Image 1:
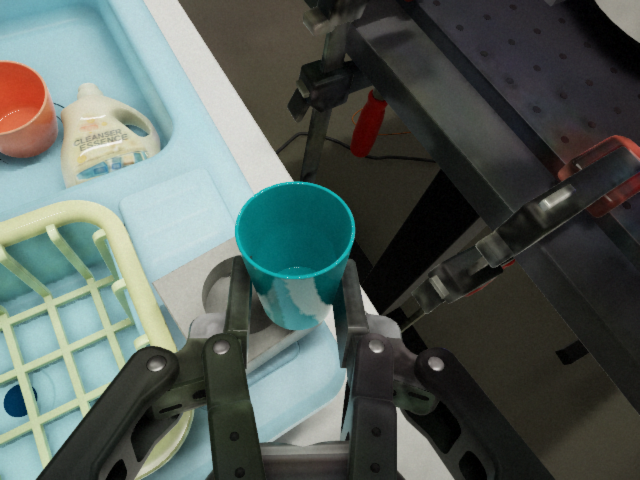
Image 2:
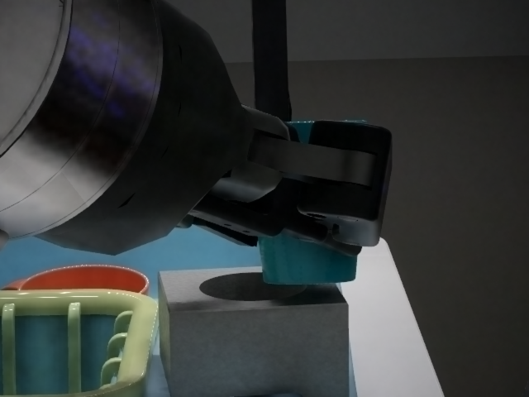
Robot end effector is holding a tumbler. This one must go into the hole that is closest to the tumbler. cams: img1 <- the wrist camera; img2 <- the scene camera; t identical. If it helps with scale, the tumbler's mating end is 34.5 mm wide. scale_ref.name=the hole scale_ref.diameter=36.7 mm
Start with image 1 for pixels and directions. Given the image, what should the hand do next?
Tilt the tumbler's back end 7° right and 10° closer to the camera, pivoting on its lower end. Shift the tumbler 23.4 mm left and 1.1 mm farther from the camera. Then push it straight in.
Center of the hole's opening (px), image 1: [244, 293]
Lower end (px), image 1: [297, 298]
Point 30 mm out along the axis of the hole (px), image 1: [243, 269]
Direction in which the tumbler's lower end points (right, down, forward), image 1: [-0.02, 0.56, 0.83]
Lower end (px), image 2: [309, 281]
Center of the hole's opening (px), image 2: [253, 286]
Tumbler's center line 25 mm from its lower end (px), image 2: [307, 206]
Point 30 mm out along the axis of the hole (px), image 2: [251, 200]
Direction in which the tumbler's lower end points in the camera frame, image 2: [0.03, 1.00, 0.02]
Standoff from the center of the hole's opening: 5.1 mm
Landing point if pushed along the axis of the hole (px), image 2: [309, 296]
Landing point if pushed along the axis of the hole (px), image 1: [296, 301]
